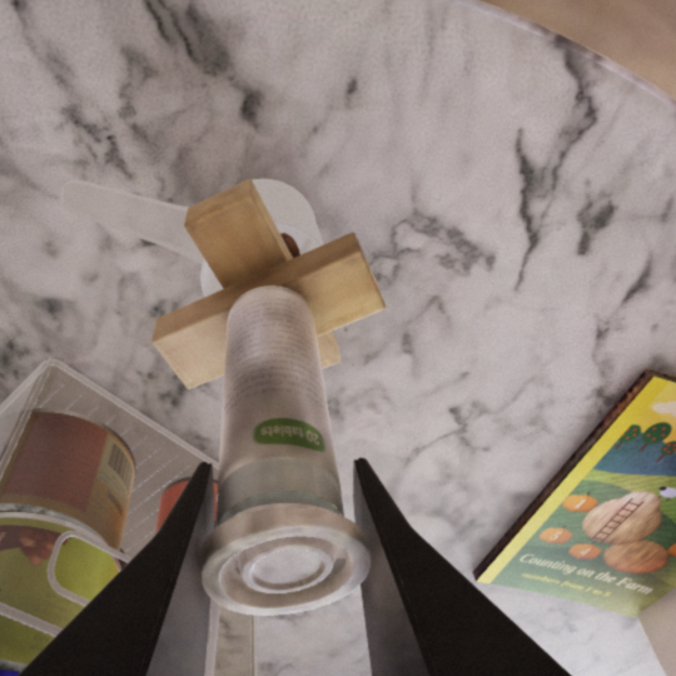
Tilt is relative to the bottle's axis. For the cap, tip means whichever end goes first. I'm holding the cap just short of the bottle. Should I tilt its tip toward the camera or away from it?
Away from the camera.

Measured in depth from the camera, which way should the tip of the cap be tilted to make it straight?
Away from the camera

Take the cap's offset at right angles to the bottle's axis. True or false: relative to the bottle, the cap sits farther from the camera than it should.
False

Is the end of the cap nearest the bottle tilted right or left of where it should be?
right

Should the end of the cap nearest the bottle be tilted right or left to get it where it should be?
left
